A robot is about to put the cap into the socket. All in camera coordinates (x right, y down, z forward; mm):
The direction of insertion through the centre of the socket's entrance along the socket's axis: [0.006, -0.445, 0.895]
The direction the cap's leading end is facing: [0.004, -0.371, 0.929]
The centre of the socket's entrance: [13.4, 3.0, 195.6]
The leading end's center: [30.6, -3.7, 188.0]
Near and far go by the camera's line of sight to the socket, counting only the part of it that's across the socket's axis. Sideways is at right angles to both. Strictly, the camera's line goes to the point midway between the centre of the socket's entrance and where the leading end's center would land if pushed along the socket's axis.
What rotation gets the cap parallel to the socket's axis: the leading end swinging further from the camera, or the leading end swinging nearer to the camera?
nearer
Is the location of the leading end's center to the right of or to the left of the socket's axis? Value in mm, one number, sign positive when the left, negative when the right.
-19
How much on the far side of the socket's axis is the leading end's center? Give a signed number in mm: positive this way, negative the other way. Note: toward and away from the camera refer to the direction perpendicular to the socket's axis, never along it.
-5
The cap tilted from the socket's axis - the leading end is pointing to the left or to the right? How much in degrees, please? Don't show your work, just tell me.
left, 1°
